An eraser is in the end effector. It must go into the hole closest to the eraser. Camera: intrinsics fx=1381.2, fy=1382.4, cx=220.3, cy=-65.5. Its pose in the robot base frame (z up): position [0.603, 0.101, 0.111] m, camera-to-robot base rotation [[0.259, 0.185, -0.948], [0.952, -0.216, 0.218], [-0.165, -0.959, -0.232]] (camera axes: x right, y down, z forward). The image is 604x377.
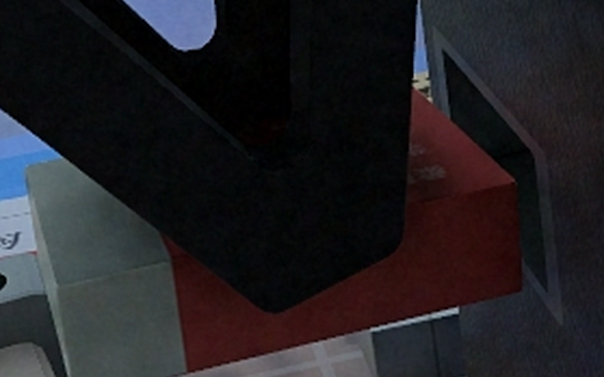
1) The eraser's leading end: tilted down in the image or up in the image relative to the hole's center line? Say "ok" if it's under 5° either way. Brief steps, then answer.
Leading end at [465, 179]
30 mm back along its center line: [185, 242]
If it were straight, that would be at [182, 239]
The difference has a component of 3.6 px down in the image
At about 10.16 px/mm, that's 3.6 / 10.16 = 0.4 mm
Its tail end leans asin(0.4 / 30) = 1° that way, so its leading end points up in the image
=> ok

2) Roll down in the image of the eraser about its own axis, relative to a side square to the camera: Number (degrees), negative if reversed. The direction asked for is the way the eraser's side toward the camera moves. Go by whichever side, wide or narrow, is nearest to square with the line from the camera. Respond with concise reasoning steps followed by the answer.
Across its leading end, its midline runs from [461, 126] to [469, 231]
Square to the camera, that would run from [450, 122] to [479, 237]
So it's rolled about 28° down in the image
=> 28

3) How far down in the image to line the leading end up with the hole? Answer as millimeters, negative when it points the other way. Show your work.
Leading end at [465, 179], hole at [490, 160]
Gap along the axis ≈ 3.6 mm
Pushed straight in, it lands at [498, 172]
Its miss has a component of 12.6 px down in the image
Scale that way ≈ 9.74 px/mm
Offset = 12.6 / 9.74 = 1.3 mm
=> -1.3

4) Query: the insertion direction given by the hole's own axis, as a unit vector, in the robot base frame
[0.13, 0.99, 0.00]

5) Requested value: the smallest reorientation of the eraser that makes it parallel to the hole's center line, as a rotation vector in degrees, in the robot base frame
[2, 0, -6]

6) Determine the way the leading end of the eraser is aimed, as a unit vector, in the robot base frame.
[0.03, 1.00, -0.04]

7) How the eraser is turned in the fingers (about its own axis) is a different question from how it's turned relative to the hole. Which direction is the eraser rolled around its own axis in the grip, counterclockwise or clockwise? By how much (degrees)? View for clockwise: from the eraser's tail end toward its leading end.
Clockwise, 2°

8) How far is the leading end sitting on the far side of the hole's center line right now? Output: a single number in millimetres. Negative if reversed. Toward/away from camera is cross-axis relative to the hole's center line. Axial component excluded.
-2.0

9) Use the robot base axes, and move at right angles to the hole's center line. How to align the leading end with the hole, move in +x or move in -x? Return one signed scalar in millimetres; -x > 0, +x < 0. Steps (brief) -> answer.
Move down in the image ≈ -1.3 mm, along [0.42, -0.06, -0.91]
Move away from the camera ≈ 2.0 mm, along [-0.90, 0.12, -0.42]
x: -1.3 × 0.42 + 2.0 × -0.9 = -2.3 mm
=> 2.3

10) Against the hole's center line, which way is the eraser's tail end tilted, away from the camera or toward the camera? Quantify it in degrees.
Toward, 7°

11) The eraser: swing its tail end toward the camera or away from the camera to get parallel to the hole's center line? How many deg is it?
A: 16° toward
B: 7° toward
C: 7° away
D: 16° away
C
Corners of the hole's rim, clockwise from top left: [441, 46], [534, 155], [549, 296], [456, 165]
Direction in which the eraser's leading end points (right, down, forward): [0.96, -0.17, 0.20]
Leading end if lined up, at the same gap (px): [458, 167]
